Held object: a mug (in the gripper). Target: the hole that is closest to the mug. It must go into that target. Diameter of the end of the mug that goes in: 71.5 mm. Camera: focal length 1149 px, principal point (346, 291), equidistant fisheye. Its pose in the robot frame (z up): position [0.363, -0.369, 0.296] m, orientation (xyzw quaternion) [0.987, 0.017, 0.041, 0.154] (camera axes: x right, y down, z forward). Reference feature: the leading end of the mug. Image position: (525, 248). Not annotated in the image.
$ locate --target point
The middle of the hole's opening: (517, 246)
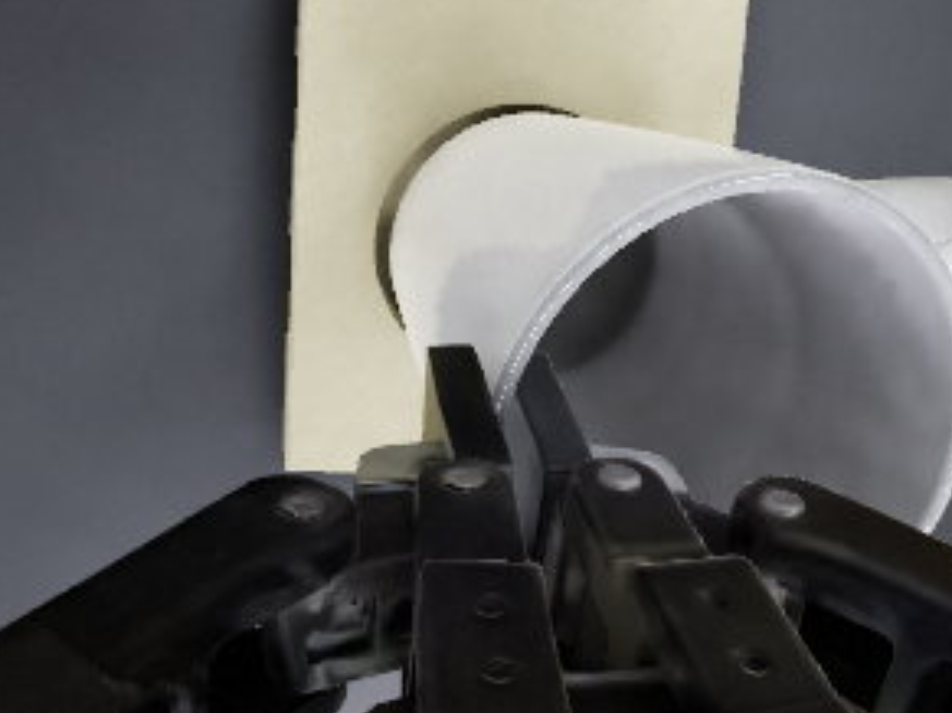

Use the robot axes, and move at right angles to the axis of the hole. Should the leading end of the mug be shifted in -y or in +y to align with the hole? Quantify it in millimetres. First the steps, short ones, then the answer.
Move right ≈ -0.7 mm, along [1.00, 0.05, 0.00]
Move down in the image ≈ 0.8 mm, along [0.05, -1.00, 0.00]
y: -0.7 × 0.05 + 0.8 × -1.0 = -0.8 mm
Final answer: -y, 0.8 mm
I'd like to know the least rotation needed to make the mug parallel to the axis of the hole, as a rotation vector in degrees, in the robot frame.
[2, -2, 0]
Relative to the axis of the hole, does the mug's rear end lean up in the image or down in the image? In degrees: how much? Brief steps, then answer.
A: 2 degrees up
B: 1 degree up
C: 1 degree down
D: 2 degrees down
Leading end at (525, 248)
50 mm back along its center line: (587, 305)
If it were straight, that would be at (578, 313)
The difference has a component of 7.9 px up in the image
At about 4.56 px/mm, that's 7.9 / 4.56 = 1.7 mm
Its rear end leans asin(1.7 / 50) = 2° that way, so its leading end points down in the image
Final answer: A
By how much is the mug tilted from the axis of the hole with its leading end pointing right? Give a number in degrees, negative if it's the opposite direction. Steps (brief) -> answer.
Leading end at (525, 248)
50 mm back along its center line: (587, 305)
If it were straight, that would be at (578, 313)
The difference has a component of 9.2 px right
At about 4.59 px/mm, that's 9.2 / 4.59 = 2.0 mm
Its rear end leans asin(2.0 / 50) = 2° that way, so its leading end points left
Final answer: -2
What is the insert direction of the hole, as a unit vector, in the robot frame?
[0.00, 0.00, -1.00]
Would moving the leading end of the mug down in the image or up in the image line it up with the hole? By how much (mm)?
down, 0.8 mm
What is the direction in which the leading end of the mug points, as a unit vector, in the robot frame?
[-0.04, -0.04, -1.00]
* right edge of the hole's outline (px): (653, 244)
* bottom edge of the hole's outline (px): (511, 380)
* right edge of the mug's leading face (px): (652, 245)
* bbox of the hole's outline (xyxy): [374, 103, 653, 378]
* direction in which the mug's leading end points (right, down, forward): [-0.11, -0.27, 0.96]
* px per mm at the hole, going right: 3.8
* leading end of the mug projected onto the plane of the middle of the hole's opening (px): (520, 243)
